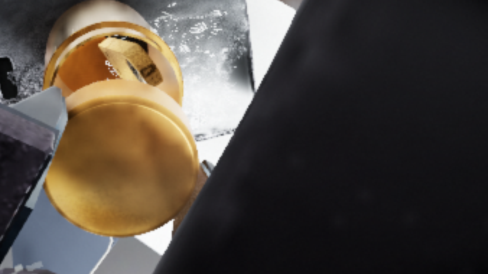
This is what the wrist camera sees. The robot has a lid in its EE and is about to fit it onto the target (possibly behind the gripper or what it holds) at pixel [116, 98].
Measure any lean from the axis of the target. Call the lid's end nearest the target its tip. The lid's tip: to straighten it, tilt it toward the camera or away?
Away, by 8.0°.
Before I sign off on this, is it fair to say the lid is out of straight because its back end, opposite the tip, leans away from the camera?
Yes
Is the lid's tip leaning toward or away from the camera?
It's leaning toward the camera.
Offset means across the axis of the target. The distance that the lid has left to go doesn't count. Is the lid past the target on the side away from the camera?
Yes
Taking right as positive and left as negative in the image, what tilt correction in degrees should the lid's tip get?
-6.5°
